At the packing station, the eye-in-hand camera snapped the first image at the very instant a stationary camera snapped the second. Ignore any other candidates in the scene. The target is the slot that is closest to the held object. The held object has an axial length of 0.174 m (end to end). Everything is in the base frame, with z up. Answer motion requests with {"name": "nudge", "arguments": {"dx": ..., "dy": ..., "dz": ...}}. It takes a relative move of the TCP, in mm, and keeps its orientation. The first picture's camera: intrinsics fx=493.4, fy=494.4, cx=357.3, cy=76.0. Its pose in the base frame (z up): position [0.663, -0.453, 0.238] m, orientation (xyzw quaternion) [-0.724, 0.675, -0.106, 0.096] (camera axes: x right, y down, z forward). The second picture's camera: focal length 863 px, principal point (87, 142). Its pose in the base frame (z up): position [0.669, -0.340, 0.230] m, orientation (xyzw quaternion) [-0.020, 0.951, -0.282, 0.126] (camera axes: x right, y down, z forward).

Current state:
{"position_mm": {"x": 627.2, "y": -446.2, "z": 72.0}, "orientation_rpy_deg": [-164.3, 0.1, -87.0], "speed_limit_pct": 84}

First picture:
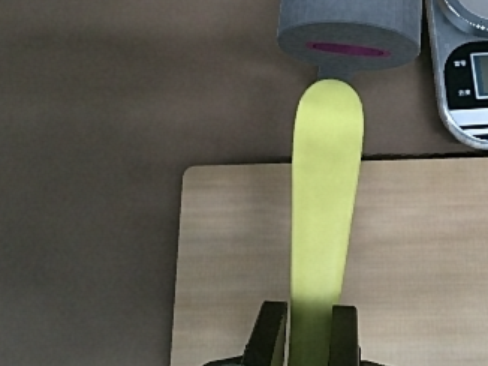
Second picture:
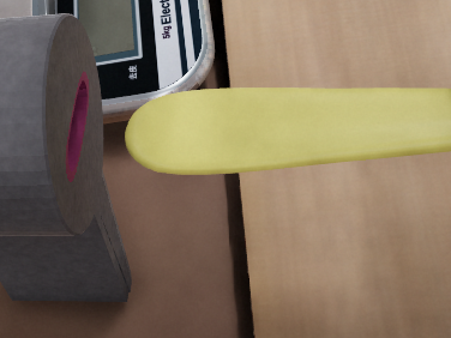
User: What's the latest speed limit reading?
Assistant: 84%
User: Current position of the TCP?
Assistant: {"x": 627.2, "y": -446.2, "z": 72.0}
